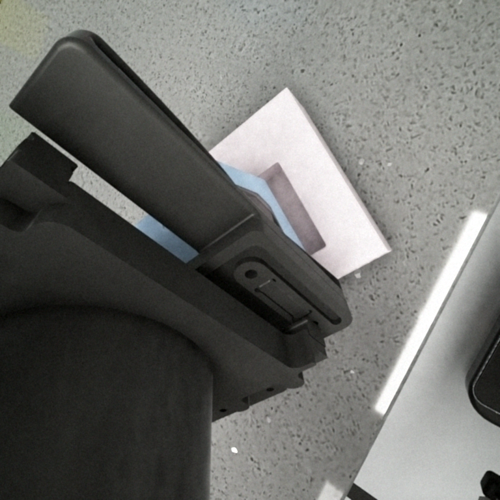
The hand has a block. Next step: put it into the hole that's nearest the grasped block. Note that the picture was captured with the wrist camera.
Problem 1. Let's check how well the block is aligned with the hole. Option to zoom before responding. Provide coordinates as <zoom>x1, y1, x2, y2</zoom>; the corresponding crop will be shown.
<zoom>110, 110, 360, 360</zoom>
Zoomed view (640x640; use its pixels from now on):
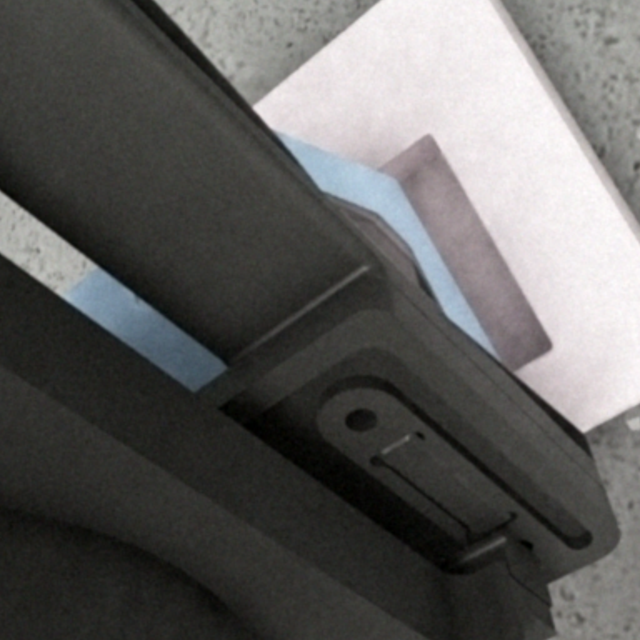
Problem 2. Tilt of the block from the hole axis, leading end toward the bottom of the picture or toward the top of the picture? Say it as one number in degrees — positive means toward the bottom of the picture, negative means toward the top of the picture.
-1
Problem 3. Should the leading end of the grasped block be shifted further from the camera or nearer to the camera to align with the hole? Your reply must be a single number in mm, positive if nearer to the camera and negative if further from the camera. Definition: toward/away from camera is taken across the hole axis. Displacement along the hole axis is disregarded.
+5.9
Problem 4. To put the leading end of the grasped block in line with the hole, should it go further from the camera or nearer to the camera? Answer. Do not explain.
nearer
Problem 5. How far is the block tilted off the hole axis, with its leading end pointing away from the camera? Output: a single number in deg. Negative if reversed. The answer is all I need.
0
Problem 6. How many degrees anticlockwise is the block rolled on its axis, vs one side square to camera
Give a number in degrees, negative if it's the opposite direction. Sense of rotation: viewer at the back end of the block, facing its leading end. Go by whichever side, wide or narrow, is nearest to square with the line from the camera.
+30
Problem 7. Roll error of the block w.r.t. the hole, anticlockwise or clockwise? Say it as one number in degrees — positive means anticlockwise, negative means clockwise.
+1
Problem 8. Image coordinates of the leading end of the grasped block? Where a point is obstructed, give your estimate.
[359, 344]
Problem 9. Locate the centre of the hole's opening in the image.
[390, 302]
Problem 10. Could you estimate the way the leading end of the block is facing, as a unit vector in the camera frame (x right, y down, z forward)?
[0.44, -0.02, 0.90]
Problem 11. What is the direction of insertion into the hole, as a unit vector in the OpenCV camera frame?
[0.44, -0.01, 0.90]
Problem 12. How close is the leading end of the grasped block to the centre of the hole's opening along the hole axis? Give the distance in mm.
3.1 mm
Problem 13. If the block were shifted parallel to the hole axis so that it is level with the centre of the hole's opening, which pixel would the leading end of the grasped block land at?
[365, 344]
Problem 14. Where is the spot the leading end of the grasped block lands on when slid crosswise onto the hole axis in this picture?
[385, 301]
